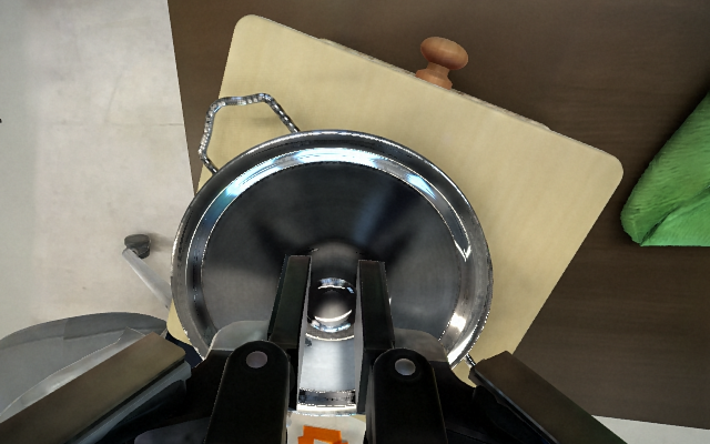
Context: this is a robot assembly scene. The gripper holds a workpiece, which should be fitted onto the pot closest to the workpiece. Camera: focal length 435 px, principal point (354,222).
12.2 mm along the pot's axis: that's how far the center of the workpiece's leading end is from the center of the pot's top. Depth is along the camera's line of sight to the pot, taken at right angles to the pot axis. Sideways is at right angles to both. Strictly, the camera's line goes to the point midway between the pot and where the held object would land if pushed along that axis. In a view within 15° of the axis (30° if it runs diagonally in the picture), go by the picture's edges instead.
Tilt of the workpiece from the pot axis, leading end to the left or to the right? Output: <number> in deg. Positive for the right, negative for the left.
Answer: -12

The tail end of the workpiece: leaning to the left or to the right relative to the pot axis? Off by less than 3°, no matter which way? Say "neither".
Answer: Right

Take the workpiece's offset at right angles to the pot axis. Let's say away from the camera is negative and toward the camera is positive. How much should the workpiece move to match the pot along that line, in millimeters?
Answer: -4.0 mm

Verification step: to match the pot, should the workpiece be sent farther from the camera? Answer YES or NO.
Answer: YES
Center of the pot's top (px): (343,282)
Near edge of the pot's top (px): (408,153)
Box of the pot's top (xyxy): [209, 139, 493, 400]
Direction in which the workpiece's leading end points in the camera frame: [-0.03, -0.34, 0.94]
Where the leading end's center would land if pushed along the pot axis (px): (341,270)
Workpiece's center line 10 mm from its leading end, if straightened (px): (324,303)
